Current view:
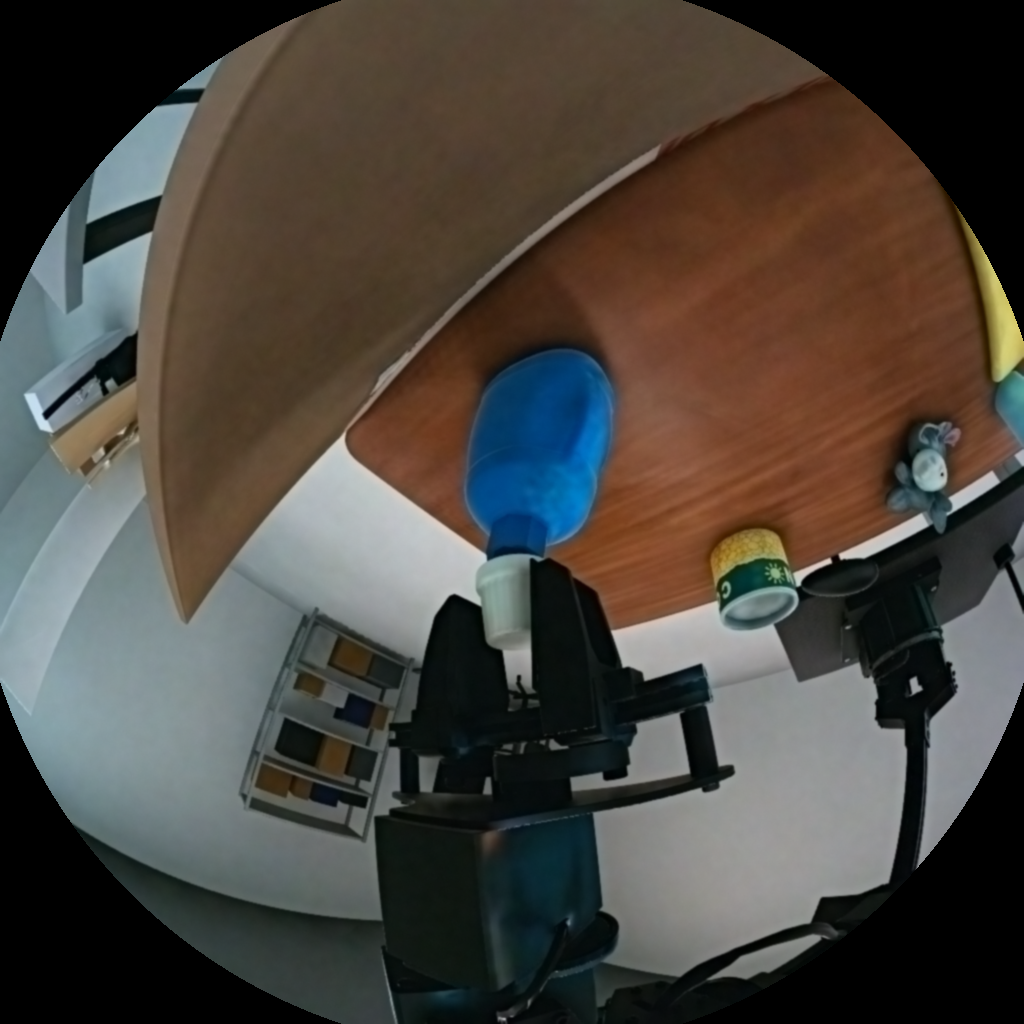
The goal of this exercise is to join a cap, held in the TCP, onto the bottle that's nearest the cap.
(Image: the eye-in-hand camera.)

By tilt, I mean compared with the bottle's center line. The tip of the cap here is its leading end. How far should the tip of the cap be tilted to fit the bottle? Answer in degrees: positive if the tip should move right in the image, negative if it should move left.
+13°

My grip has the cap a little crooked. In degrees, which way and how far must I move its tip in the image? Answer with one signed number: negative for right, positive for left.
-13°

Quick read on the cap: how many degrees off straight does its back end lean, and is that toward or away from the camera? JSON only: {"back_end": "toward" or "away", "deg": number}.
{"back_end": "away", "deg": 2}

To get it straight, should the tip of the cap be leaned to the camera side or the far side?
Lean it 2° to the far side.

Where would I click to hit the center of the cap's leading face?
[514, 573]

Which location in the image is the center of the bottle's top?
[514, 561]

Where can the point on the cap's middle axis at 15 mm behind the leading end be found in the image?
[518, 615]

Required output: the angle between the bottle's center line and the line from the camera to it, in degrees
57

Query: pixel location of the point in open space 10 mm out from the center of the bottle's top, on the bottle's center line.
[510, 587]

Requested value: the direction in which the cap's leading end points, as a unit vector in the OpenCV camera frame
[-0.07, -0.78, 0.62]

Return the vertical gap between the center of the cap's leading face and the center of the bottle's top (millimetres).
4.3

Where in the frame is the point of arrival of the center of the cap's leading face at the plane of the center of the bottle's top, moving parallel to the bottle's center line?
[516, 562]

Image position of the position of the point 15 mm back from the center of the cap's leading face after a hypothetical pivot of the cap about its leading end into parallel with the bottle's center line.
[506, 613]

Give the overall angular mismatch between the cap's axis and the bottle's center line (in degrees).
14
